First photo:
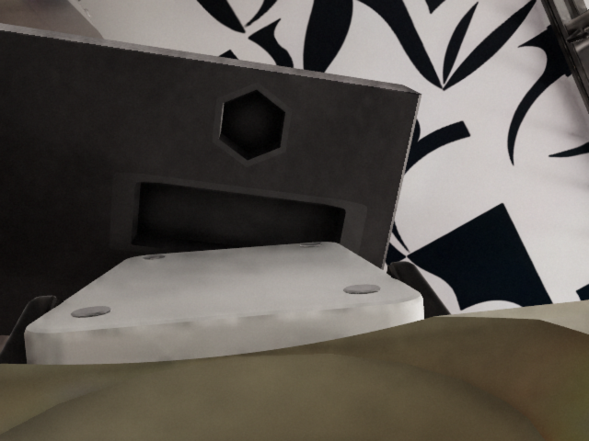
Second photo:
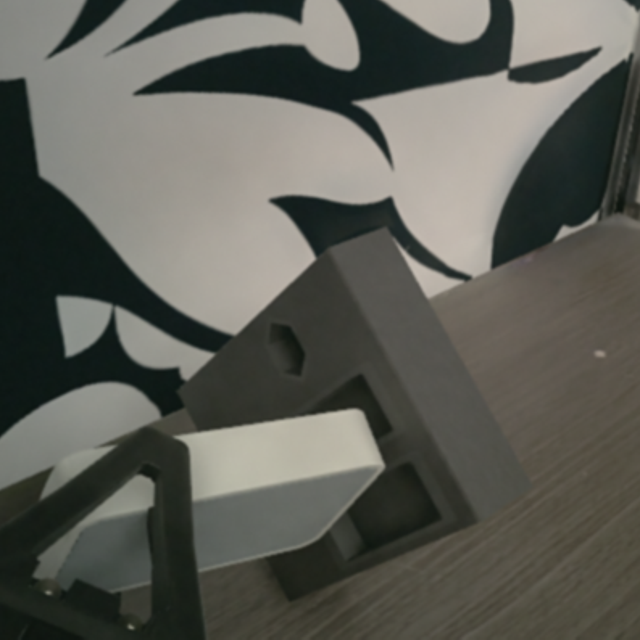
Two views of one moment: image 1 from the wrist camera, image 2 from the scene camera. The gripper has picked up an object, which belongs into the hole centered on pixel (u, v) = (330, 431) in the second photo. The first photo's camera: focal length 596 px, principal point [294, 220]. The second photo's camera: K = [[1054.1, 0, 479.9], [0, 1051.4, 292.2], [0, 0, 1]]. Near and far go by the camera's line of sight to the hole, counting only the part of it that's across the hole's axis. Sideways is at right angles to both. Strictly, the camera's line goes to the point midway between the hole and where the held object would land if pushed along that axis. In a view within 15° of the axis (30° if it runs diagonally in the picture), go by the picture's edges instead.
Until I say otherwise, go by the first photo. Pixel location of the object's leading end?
[235, 279]
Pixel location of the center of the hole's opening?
[238, 225]
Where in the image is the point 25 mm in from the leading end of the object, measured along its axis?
[235, 293]
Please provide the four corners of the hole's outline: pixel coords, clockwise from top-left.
[135, 179], [346, 207], [335, 268], [130, 244]
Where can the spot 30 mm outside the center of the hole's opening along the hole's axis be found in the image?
[235, 261]
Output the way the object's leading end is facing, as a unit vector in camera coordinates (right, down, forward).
[-0.09, -0.06, 0.99]
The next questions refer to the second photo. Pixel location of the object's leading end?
[341, 478]
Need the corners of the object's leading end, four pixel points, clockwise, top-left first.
[366, 409], [388, 465], [317, 541], [299, 489]
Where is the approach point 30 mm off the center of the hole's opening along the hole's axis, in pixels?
[264, 465]
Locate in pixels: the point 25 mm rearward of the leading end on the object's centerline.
[278, 491]
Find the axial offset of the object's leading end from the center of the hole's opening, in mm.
6.4
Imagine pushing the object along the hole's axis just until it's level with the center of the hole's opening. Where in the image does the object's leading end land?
[354, 470]
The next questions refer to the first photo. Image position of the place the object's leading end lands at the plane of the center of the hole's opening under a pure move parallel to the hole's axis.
[236, 271]
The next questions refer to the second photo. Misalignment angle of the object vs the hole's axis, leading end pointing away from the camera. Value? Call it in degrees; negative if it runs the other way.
-1
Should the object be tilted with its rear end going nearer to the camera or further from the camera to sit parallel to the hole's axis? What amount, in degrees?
1 degree nearer
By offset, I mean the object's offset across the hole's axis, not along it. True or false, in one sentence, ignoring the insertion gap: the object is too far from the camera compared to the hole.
False, it is not too far from the camera.
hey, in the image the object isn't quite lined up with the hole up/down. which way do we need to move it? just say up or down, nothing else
up
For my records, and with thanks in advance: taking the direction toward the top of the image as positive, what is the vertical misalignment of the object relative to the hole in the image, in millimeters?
-16.7 mm
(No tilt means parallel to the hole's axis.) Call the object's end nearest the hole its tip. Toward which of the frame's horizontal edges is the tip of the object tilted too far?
Toward the bottom edge
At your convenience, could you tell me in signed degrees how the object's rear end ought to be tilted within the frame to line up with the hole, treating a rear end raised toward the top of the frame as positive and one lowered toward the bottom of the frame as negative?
-16°
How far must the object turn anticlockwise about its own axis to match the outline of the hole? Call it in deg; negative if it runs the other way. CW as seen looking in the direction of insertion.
-11
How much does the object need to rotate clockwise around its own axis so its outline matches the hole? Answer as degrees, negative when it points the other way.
11
